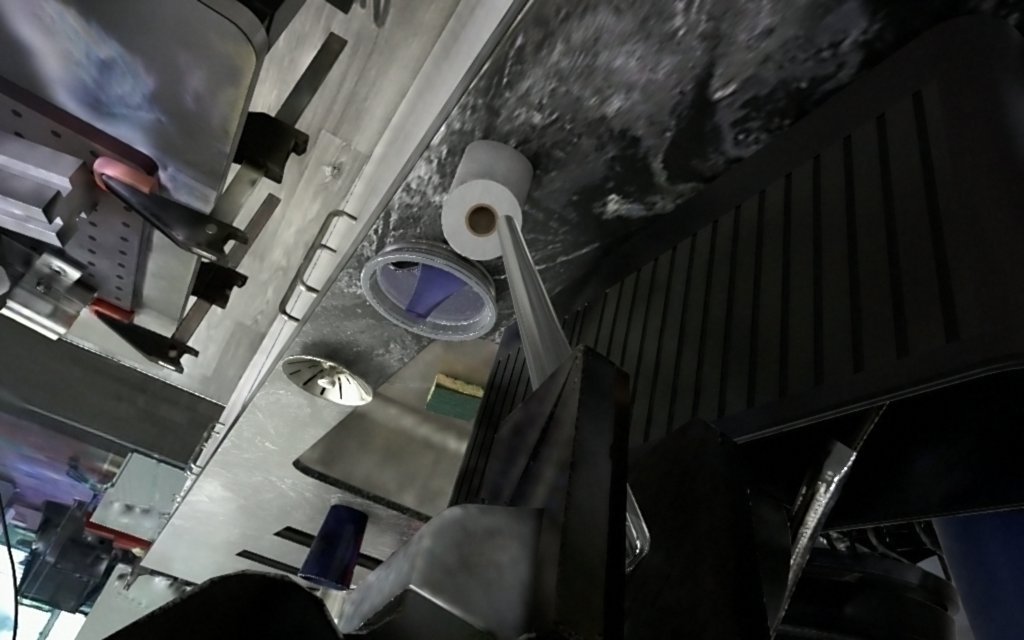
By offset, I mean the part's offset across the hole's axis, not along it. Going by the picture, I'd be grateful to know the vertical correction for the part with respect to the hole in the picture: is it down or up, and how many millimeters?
Up, 1.1 mm
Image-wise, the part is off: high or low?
Low
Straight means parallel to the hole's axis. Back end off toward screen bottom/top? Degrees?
Toward screen bottom, 1.8°
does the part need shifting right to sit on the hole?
no
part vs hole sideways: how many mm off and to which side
10.3 mm, right
